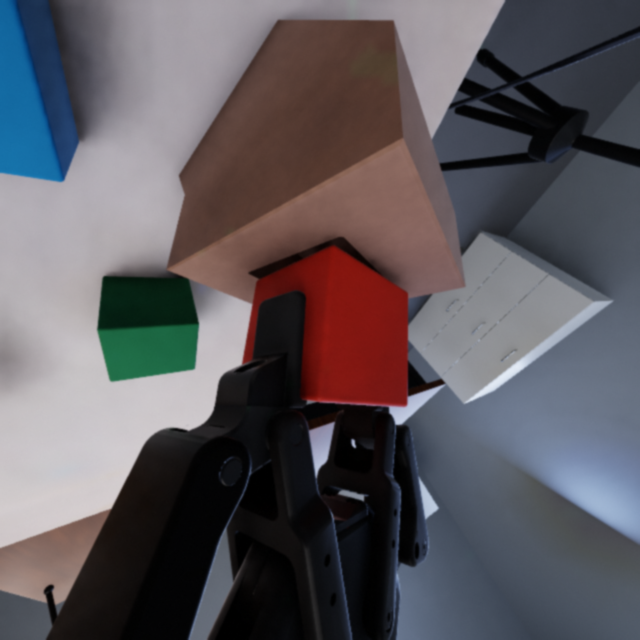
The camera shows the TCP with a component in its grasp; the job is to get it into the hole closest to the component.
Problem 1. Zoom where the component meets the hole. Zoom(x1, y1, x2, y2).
zoom(190, 160, 480, 450)
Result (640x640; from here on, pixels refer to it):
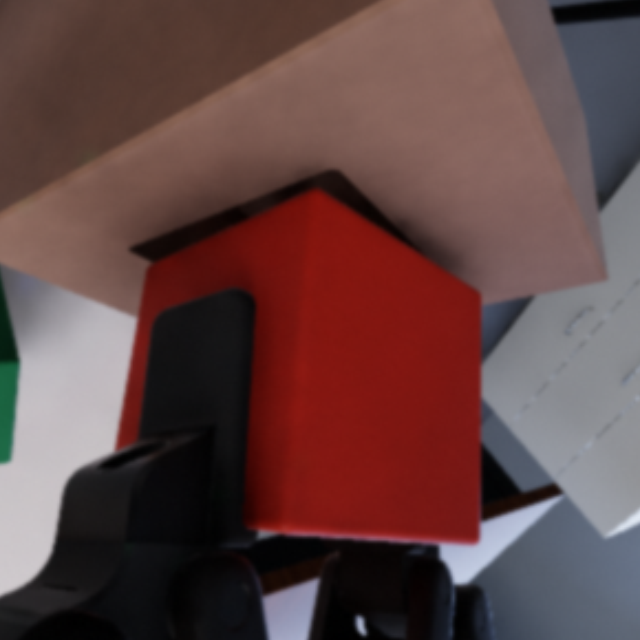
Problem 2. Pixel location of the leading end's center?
(312, 277)
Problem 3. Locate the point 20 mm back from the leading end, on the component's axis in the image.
(303, 371)
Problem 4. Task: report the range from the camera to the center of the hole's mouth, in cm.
12.3 cm
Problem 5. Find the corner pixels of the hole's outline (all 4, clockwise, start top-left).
(125, 249), (335, 166), (454, 284), (273, 324)
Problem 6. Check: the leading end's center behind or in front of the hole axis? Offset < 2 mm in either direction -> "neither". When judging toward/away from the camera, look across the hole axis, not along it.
In front
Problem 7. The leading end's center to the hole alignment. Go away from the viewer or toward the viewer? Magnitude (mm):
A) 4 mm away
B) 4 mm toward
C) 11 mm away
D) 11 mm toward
A
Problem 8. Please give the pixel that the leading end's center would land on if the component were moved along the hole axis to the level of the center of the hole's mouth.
(312, 260)
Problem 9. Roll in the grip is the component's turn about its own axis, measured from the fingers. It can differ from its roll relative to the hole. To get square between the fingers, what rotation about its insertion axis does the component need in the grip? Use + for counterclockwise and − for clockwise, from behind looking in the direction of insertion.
-8°
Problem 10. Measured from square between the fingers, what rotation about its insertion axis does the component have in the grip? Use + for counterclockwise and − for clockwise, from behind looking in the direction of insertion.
8°
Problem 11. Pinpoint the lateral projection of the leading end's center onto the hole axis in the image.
(295, 284)
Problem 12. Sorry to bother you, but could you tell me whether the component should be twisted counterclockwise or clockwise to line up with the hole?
Clockwise
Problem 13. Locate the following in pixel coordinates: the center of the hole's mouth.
(296, 267)
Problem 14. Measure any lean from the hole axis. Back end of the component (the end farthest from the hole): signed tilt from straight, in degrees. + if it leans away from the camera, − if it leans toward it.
2°
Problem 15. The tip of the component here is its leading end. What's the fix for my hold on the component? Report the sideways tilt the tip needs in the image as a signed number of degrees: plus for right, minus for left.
-3°
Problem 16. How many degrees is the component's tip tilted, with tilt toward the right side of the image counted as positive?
3°
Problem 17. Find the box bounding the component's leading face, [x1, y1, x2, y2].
[144, 181, 484, 329]
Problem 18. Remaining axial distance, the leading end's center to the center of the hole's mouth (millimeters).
4 mm
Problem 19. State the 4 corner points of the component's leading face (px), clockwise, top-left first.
(144, 263), (316, 181), (484, 290), (309, 329)
